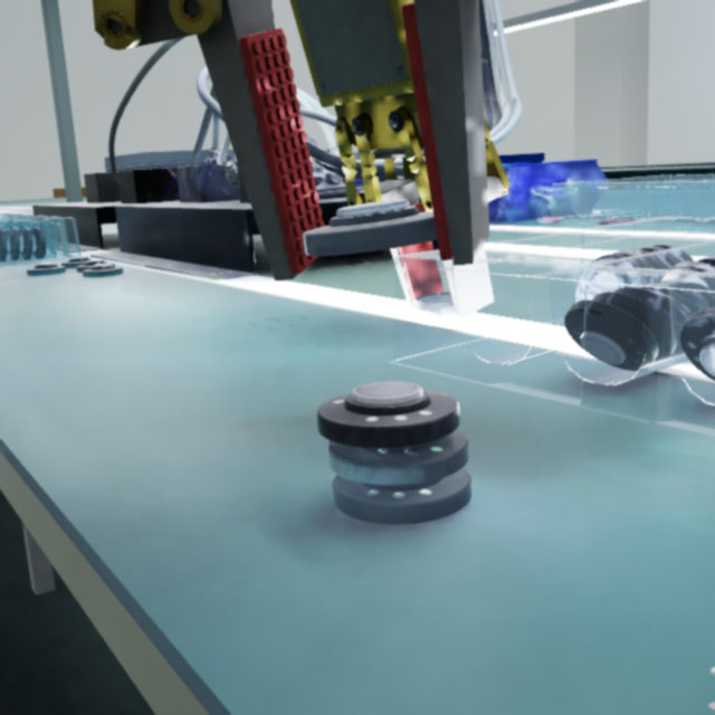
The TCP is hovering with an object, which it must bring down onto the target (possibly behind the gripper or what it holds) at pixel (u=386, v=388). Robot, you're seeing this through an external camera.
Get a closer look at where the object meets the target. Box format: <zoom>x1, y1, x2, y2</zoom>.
<zoom>200, 180, 520, 500</zoom>
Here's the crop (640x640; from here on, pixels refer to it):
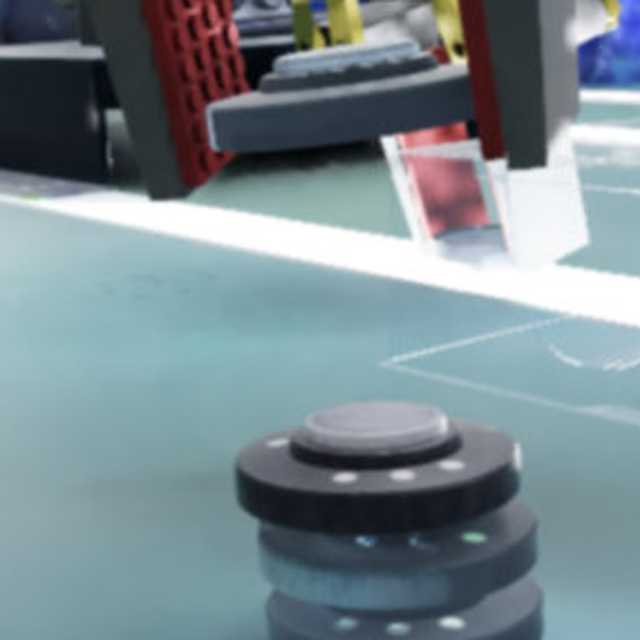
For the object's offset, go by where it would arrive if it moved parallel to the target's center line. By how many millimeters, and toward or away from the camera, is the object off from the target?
2.5 mm away from the camera.
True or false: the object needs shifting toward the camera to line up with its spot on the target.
True
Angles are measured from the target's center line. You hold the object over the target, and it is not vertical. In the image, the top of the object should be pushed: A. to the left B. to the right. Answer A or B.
B
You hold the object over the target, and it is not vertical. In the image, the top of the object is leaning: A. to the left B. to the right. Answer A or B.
A
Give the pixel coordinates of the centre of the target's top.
[373, 416]
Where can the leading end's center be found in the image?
[355, 127]
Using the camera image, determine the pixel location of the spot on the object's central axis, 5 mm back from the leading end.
[350, 87]
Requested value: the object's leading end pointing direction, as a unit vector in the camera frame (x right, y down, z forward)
[0.14, 0.97, 0.21]
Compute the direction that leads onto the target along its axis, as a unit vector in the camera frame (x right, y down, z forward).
[0.06, 0.97, 0.22]
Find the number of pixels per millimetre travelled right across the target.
7.9
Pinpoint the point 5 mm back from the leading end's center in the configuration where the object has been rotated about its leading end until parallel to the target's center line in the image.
[353, 86]
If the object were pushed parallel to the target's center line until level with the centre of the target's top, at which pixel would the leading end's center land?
[370, 411]
